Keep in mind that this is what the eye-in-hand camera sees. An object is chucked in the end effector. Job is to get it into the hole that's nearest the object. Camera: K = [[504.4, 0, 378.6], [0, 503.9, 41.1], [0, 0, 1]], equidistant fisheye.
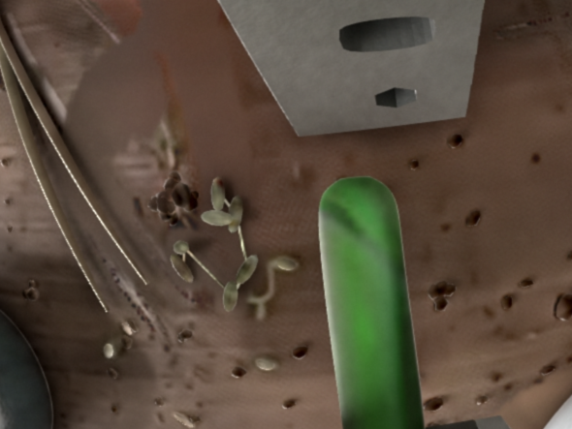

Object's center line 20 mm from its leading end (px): (363, 279)

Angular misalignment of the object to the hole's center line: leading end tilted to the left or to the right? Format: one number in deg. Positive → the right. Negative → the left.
-0.3

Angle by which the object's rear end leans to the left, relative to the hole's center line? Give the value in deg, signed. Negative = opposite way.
-0.3
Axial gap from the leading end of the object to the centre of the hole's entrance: 31 mm

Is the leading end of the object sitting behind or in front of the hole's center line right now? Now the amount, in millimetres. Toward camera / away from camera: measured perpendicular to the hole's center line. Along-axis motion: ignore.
3 mm behind

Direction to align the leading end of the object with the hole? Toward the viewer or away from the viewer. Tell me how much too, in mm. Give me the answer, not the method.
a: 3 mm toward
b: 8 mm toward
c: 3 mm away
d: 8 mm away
a
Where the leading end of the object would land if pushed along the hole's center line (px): (345, 46)

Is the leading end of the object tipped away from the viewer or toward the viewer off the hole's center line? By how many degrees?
0.5 degrees away
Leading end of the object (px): (354, 179)
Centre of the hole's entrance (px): (387, 35)
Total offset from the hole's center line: 10 mm
